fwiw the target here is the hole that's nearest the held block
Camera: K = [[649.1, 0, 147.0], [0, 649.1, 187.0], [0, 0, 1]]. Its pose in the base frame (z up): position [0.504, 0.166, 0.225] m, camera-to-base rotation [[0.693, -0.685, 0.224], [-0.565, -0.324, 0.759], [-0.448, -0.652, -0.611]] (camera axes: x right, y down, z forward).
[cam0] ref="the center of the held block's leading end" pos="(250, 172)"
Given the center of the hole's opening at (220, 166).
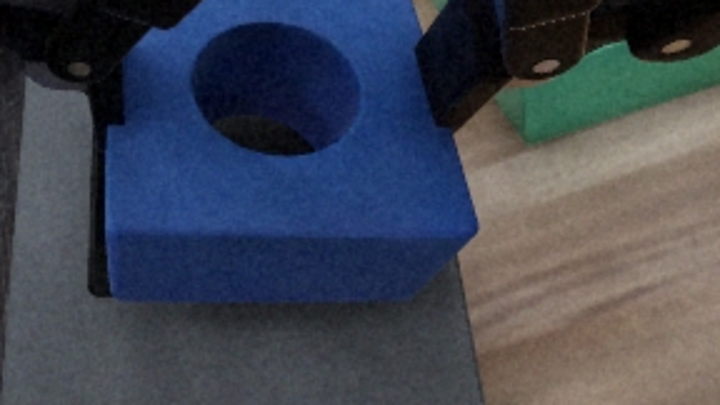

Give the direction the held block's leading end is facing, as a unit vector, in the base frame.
[-0.16, 0.49, -0.85]
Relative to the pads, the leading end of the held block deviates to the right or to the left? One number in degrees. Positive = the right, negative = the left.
0
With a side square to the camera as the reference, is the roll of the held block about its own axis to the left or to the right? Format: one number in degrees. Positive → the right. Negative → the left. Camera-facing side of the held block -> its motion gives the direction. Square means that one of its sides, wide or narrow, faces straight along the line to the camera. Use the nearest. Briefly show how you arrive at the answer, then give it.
Across its leading end, its midline runs from (112, 172) to (387, 172)
Square to the camera, that would run from (120, 138) to (389, 209)
So it's rolled about 18° to the right
Answer: 18
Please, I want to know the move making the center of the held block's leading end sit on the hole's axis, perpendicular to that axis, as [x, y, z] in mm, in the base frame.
[-0.5, 8.5, 5.4]
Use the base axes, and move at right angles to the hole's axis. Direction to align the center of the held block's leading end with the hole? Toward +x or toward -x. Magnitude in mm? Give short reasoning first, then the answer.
Move to the right ≈ -8.6 mm, along [0.56, -0.70, -0.45]
Move away from the viewer ≈ 5.2 mm, along [0.83, 0.47, 0.30]
x: -8.6 × 0.56 + 5.2 × 0.83 = -0.5 mm
Answer: 0.5 mm -x
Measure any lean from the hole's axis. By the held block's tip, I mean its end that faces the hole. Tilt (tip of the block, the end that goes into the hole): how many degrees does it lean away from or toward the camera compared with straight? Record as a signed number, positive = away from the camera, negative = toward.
-9°
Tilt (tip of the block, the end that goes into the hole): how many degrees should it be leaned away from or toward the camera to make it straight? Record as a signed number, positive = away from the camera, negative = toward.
9°
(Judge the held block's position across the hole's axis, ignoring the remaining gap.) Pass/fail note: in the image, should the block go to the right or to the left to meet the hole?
To the left
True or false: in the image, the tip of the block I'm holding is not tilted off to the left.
False
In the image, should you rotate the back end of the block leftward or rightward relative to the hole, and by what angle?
Leftward, 3°
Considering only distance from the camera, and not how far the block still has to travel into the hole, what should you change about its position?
Move it farther from the camera
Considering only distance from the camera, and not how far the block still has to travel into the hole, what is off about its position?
It is too close to the camera
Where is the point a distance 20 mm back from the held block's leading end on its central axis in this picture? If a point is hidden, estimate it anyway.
(262, 130)
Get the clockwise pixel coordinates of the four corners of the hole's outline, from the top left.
(94, 60), (339, 50), (371, 293), (86, 298)
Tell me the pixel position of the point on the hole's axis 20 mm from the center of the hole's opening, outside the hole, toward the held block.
(223, 136)
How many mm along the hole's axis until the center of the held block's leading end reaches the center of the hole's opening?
10.1 mm
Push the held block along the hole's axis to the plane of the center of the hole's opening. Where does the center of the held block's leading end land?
(247, 186)
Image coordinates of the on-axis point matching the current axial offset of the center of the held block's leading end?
(221, 151)
